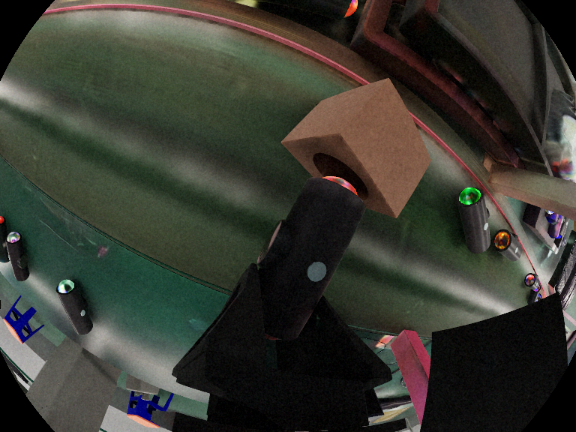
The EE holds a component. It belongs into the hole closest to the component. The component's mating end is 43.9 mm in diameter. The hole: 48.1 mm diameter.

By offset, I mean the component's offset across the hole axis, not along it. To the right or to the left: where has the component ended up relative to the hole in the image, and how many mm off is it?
To the right, 3 mm

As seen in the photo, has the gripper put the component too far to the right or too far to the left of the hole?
It has put it too far to the right.

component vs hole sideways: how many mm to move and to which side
3 mm, left

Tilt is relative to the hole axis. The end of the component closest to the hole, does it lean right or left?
It leans left.

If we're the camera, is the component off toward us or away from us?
toward us
